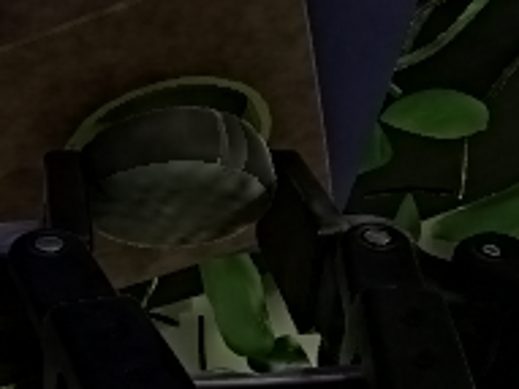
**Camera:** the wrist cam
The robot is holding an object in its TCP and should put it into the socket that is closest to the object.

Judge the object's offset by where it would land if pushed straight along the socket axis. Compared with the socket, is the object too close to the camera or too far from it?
Too close
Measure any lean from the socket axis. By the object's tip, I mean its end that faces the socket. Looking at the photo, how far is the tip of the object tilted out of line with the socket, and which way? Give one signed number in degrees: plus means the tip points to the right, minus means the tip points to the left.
9.3°
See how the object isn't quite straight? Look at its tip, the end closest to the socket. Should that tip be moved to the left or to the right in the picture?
Left
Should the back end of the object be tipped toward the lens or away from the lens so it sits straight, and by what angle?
Toward the lens, 4.1°
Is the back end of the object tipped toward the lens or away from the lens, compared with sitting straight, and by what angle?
Away from the lens, 4.1°
